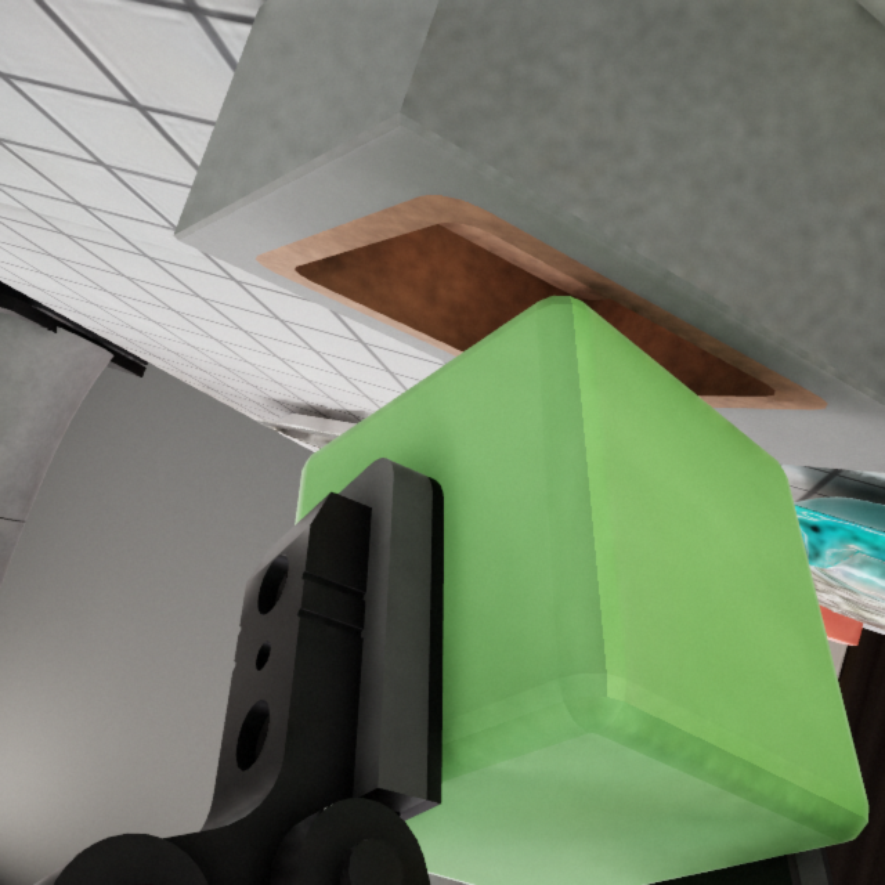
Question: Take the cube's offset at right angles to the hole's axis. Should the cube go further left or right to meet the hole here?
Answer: left

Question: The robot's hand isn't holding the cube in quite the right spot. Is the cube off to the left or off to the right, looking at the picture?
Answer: It's off to the right.

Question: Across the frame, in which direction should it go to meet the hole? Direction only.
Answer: left

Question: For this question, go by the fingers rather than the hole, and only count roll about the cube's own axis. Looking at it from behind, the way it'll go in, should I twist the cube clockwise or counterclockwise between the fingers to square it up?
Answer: counterclockwise

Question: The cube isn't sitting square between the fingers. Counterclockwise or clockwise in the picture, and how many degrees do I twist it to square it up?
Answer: Counterclockwise, 9°

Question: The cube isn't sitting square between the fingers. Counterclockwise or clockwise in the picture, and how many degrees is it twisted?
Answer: Clockwise, 9°

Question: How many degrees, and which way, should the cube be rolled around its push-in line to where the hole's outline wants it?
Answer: 8° counterclockwise.

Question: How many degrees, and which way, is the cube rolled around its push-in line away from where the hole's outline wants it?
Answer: 8° clockwise.

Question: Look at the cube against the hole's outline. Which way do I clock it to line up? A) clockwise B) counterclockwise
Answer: B

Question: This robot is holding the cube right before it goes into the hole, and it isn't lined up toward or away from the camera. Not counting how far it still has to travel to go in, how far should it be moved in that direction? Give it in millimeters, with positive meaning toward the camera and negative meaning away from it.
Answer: -4 mm

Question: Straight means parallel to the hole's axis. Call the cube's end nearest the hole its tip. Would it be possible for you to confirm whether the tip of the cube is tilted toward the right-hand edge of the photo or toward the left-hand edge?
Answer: It is tilted toward the left-hand edge.

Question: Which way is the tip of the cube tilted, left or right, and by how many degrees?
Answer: Left, 16 degrees

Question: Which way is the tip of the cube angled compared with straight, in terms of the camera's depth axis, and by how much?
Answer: Away from the camera, 31°

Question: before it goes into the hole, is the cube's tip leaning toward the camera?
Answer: no

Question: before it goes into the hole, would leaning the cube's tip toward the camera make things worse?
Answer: no
